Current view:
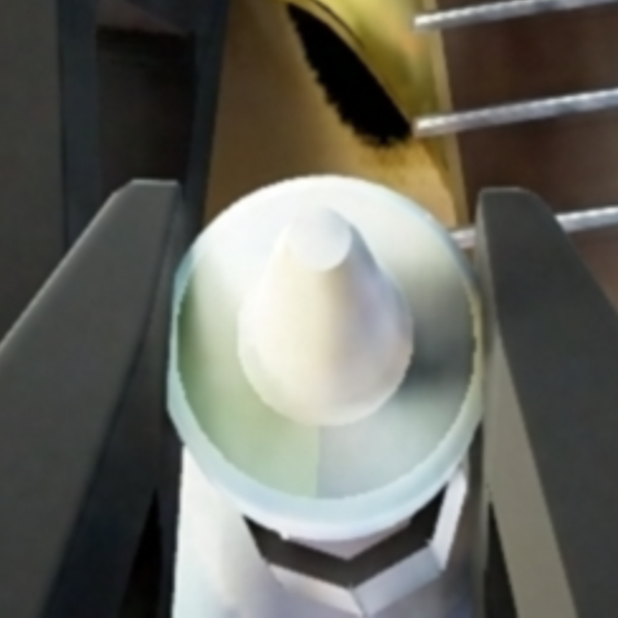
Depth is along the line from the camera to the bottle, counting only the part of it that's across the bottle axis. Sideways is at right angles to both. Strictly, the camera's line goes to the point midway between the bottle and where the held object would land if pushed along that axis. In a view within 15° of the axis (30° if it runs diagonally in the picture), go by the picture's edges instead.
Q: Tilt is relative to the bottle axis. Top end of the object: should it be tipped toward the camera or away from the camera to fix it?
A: away
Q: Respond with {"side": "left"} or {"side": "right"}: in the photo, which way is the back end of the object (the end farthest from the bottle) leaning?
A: {"side": "right"}
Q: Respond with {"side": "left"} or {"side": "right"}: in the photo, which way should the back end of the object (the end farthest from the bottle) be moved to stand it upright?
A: {"side": "left"}
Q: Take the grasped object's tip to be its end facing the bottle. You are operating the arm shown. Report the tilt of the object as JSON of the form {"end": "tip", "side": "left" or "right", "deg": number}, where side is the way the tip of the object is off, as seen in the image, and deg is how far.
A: {"end": "tip", "side": "left", "deg": 2}
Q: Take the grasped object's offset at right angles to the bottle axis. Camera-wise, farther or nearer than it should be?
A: Farther
